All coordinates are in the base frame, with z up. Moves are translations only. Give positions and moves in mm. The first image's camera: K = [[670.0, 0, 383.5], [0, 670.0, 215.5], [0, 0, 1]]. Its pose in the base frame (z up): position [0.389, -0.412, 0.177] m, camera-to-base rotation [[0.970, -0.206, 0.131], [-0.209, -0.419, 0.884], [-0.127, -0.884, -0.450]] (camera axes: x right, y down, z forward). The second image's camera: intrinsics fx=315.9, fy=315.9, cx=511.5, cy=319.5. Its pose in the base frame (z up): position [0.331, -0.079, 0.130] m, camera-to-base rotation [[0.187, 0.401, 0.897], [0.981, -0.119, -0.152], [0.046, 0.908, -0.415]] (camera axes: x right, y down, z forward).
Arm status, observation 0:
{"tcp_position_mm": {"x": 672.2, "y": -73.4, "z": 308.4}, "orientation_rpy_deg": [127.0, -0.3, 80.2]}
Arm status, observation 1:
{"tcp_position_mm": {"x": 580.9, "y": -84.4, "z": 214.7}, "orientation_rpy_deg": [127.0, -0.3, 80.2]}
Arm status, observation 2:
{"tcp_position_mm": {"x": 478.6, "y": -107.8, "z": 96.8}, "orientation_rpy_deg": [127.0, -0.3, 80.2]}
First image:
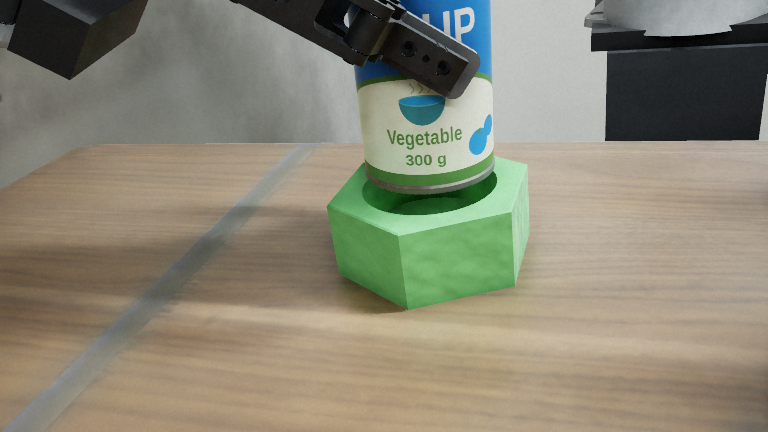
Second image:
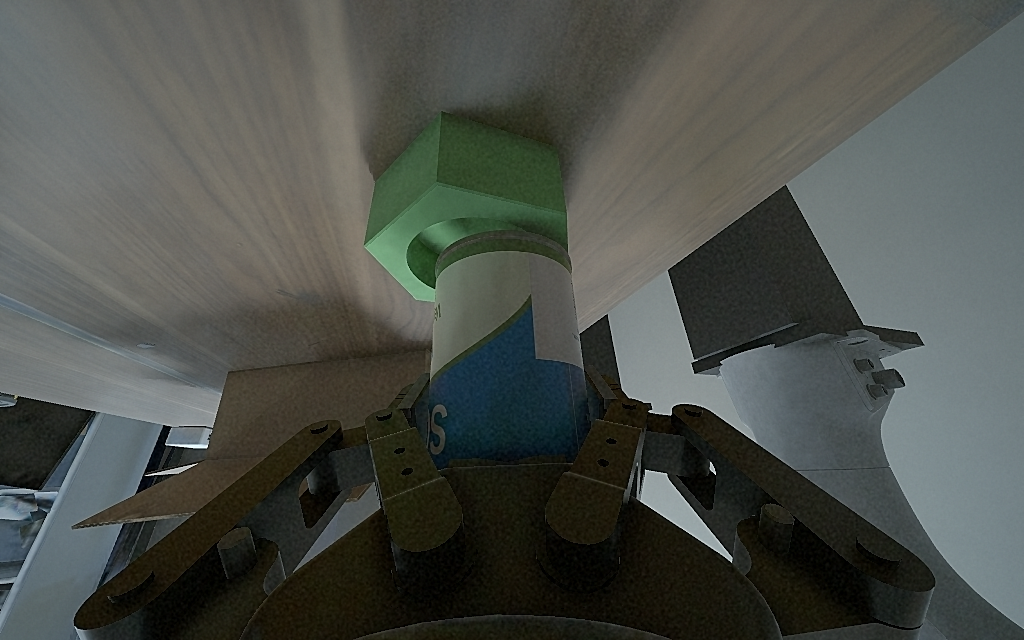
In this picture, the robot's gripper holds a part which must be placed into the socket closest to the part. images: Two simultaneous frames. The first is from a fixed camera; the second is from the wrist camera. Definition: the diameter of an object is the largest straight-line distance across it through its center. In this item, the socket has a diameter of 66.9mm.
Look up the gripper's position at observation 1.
{"x": 580.9, "y": -84.4, "z": 214.7}
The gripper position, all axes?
{"x": 478.6, "y": -107.8, "z": 96.8}
